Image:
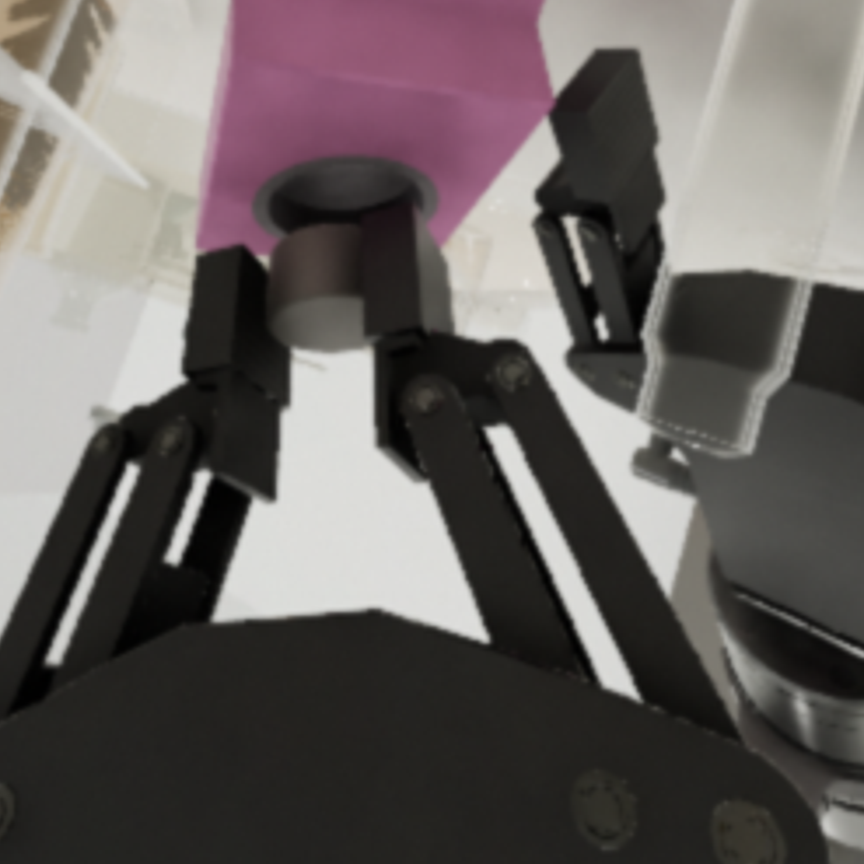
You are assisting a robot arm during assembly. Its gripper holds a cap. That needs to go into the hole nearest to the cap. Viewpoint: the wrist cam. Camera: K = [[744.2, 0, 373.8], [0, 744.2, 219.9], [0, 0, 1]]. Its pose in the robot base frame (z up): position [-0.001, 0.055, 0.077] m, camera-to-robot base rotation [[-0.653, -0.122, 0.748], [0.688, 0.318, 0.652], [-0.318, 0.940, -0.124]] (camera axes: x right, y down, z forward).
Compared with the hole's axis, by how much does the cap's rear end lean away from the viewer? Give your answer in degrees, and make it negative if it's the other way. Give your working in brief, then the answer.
Leading end at (333, 257)
10 mm back along its center line: (334, 314)
If it were straight, that would be at (335, 316)
The difference has a component of 2.1 px toward the viewer
At about 2.52 px/mm, that's 2.1 / 2.52 = 0.8 mm
Its rear end leans asin(0.8 / 10) = 5° that way, so its leading end points away from the viewer
Answer: -5
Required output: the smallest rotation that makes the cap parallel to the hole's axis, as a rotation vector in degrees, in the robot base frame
[-4, 2, -2]
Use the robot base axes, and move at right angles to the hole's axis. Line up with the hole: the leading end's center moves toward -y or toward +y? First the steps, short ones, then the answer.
Move to the right ≈ 2.4 mm, along [-0.61, 0.70, -0.36]
Move away from the viewer ≈ -0.1 mm, along [0.60, 0.71, 0.36]
y: 2.4 × 0.7 + -0.1 × 0.71 = 1.6 mm
Answer: +y
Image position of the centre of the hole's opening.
(346, 208)
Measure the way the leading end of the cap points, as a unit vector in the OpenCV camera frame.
[-0.04, -0.83, 0.56]
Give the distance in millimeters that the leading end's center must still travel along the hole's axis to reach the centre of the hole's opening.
8.8 mm
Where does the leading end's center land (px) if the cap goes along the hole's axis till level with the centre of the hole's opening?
(331, 209)
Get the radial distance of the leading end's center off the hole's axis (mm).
2.4 mm
